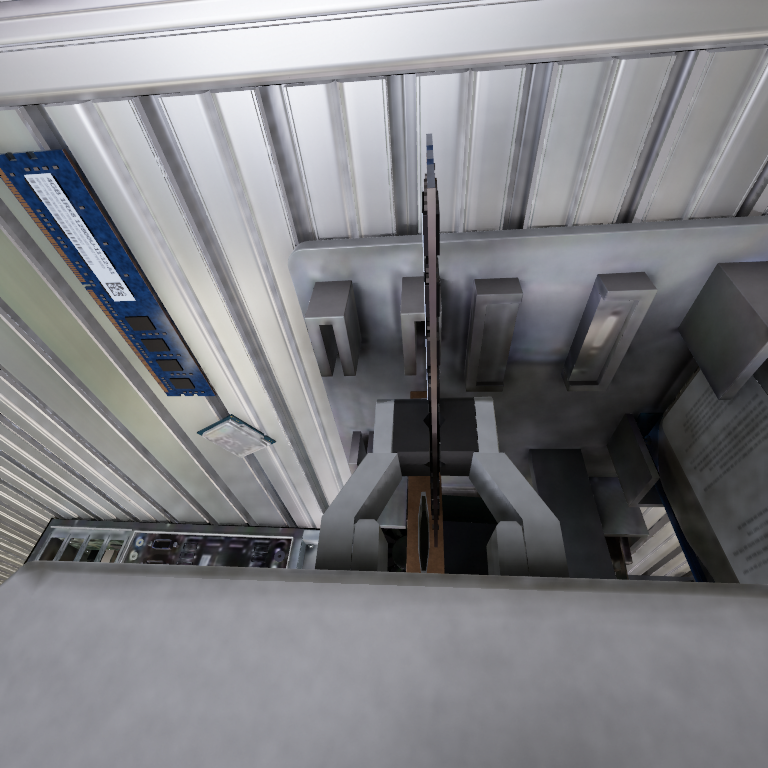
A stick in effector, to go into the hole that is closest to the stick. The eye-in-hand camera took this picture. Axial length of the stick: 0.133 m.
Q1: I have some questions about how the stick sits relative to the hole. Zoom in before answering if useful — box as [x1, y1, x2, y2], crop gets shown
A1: [230, 260, 610, 640]
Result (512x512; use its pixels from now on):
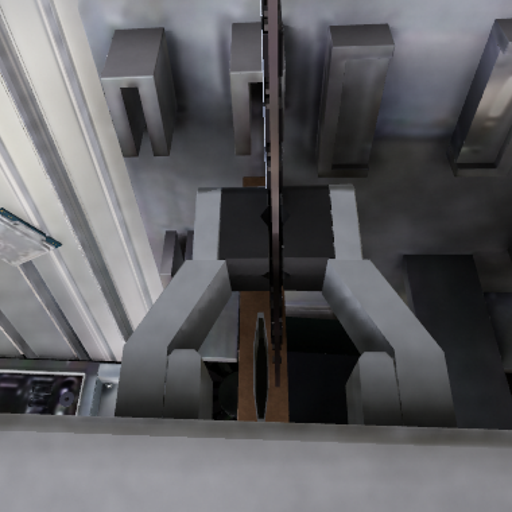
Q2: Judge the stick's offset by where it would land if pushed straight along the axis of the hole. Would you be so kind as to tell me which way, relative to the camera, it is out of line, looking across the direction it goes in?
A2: Away from the camera
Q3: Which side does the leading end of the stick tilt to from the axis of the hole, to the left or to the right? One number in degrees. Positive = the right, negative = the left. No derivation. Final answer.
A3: 1
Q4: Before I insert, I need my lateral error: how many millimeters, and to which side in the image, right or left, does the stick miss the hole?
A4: 4.9 mm, right
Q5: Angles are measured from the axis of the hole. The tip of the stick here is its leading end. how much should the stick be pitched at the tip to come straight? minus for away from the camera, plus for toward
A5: -4°
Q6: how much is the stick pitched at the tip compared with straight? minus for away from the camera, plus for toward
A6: +4°
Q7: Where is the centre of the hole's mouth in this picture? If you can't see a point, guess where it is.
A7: (260, 365)
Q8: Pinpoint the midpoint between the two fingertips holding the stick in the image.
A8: (274, 194)
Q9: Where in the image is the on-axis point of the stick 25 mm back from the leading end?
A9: (275, 294)
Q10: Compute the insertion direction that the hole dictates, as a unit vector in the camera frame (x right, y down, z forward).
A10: [0.09, 0.65, 0.75]
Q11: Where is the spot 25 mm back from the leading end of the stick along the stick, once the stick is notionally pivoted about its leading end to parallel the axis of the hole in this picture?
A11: (276, 299)
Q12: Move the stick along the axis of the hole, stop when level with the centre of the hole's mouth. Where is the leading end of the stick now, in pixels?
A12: (276, 344)
